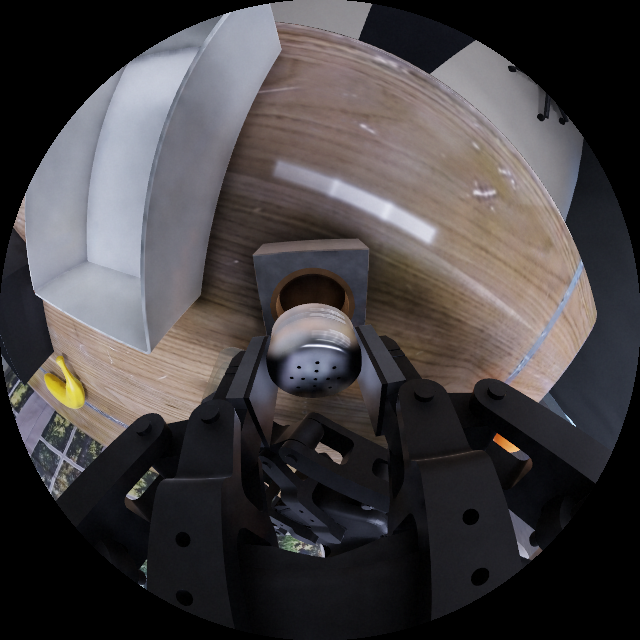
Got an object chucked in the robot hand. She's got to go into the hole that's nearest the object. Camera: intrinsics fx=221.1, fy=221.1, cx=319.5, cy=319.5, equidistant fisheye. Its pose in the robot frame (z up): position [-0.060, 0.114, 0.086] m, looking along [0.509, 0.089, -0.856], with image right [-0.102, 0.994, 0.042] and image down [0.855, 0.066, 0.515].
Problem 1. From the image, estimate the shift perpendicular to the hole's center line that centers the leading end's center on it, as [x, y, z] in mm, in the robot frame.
[-1.7, 0.0, 0.0]

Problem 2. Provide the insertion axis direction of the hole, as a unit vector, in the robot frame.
[0.00, 0.00, -1.00]

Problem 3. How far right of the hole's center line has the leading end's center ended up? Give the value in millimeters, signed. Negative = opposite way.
-0.2

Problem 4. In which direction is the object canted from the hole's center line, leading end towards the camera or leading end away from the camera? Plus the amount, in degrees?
towards, 7°

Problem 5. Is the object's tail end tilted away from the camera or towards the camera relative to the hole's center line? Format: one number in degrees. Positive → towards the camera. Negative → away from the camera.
-7

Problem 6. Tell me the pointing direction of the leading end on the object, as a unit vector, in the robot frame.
[-0.12, -0.04, -0.99]

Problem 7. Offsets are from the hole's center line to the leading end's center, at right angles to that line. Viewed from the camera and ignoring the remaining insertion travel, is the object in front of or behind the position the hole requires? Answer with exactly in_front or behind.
behind

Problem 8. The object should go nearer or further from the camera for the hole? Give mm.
Nearer, 1.7 mm.

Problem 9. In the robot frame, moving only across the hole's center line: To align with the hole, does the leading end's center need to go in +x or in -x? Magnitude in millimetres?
-x, 1.7 mm
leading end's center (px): [312, 337]
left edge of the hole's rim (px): [276, 309]
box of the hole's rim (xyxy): [276, 273, 348, 338]
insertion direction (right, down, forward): [-0.04, -0.52, 0.86]
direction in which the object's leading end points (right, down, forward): [-0.07, -0.62, 0.79]
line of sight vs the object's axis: 43°
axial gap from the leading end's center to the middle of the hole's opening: 21.9 mm
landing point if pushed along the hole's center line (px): [312, 311]
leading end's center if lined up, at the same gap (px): [313, 334]
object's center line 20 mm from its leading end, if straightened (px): [314, 372]
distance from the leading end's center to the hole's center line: 1.7 mm
